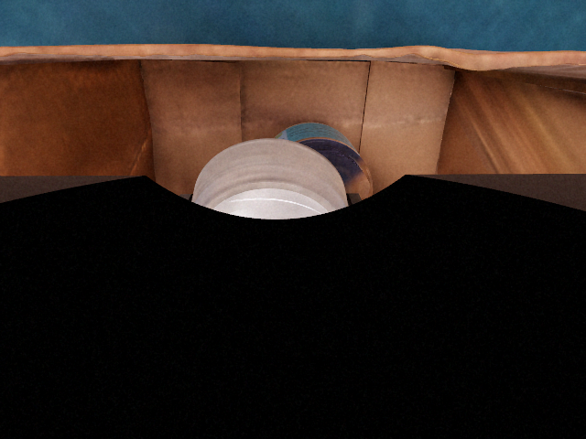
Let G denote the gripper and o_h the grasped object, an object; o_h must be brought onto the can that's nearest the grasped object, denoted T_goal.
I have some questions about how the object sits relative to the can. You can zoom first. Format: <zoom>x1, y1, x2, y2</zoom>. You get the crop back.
<zoom>70, 0, 430, 360</zoom>
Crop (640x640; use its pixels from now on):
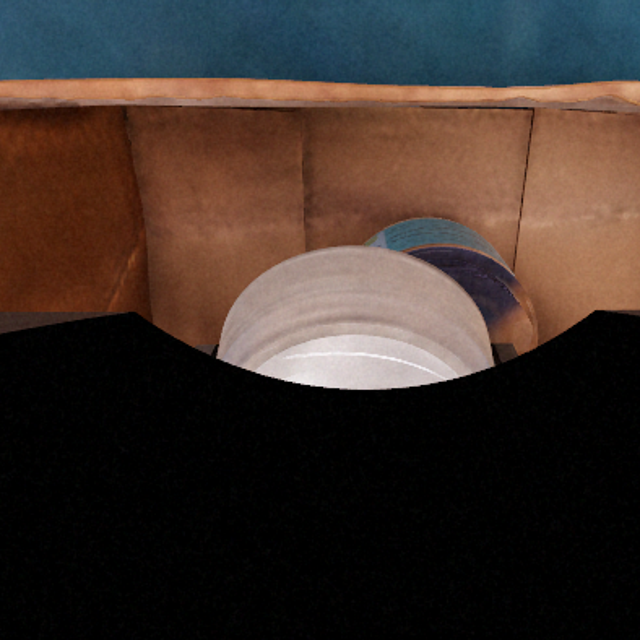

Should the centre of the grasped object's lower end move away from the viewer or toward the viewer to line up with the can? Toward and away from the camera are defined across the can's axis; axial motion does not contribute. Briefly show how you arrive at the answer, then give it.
Leading end at (356, 364), can at (443, 366)
Gap along the axis ≈ 31.5 mm
Pushed straight on, it lands at (355, 321)
Its miss has a component of 59.4 px toward the viewer
Scale that way ≈ 2.9 px/mm
Offset = 59.4 / 2.9 = 20.5 mm
Answer: Away

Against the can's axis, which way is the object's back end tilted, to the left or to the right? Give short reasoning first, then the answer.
Leading end at (356, 364)
10 mm back along its center line: (356, 389)
If it were straight, that would be at (357, 380)
The difference has a component of 2.3 px to the left
At about 3.92 px/mm, that's 2.3 / 3.92 = 0.6 mm
Its back end leans asin(0.6 / 10) = 3° that way, so its leading end points to the right
Answer: Left

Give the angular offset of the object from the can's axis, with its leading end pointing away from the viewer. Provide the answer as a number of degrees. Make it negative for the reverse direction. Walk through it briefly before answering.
Leading end at (356, 364)
10 mm back along its center line: (356, 389)
If it were straight, that would be at (357, 380)
The difference has a component of 8.6 px away from the viewer
At about 3.52 px/mm, that's 8.6 / 3.52 = 2.4 mm
Its back end leans asin(2.4 / 10) = 14° that way, so its leading end points toward the viewer
Answer: -14

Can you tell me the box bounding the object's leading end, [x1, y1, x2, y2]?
[220, 245, 489, 454]

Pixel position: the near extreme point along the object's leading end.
(326, 247)

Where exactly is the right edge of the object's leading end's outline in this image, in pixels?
(489, 345)

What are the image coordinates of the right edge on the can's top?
(539, 349)

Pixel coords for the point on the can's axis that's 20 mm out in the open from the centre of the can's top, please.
(452, 394)

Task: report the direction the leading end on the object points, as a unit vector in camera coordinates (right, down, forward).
[-0.04, -0.67, 0.74]

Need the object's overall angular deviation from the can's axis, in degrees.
15
